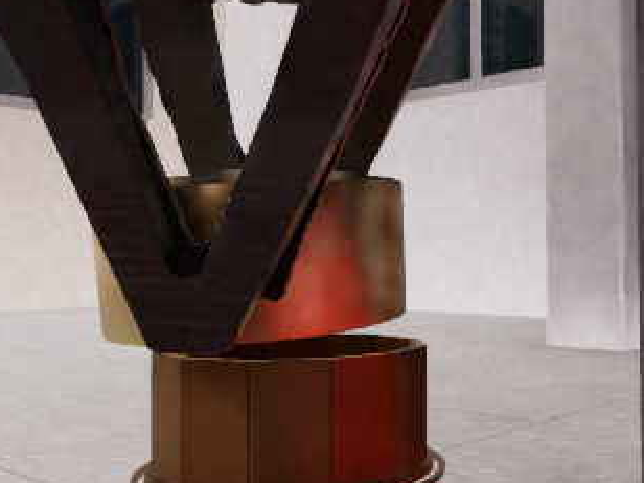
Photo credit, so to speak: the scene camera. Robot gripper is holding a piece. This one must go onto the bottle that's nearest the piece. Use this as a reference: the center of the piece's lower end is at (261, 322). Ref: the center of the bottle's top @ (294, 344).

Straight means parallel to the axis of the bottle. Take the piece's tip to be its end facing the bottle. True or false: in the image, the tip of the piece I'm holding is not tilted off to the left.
True
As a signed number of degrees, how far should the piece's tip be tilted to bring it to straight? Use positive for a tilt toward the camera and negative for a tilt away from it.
+3°
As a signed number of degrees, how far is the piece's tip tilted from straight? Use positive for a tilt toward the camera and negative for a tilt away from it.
-3°
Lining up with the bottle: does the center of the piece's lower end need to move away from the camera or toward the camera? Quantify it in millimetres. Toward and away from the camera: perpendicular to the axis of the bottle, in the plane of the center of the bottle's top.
Hard to tell from this view: somewhere between 15.0 mm toward and 1.0 mm toward. I'd look again from closer, or from another side.
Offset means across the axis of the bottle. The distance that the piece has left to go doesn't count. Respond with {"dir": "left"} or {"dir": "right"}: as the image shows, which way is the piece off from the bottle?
{"dir": "left"}
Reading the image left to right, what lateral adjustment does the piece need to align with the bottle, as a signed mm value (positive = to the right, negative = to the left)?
+5.1 mm
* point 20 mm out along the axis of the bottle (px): (293, 218)
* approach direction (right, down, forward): [0.01, 1.00, -0.02]
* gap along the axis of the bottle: 3.2 mm
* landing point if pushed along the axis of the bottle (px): (261, 341)
